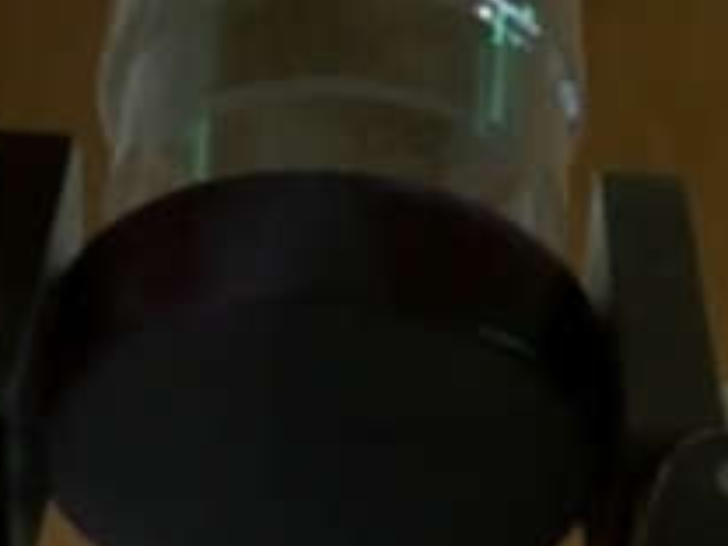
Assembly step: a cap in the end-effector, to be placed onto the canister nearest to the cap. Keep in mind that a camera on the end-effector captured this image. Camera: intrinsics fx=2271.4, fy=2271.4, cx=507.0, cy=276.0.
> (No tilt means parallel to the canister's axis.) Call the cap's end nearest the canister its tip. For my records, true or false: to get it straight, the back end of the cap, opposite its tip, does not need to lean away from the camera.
False
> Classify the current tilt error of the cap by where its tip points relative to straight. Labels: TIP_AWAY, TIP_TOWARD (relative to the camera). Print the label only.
TIP_AWAY
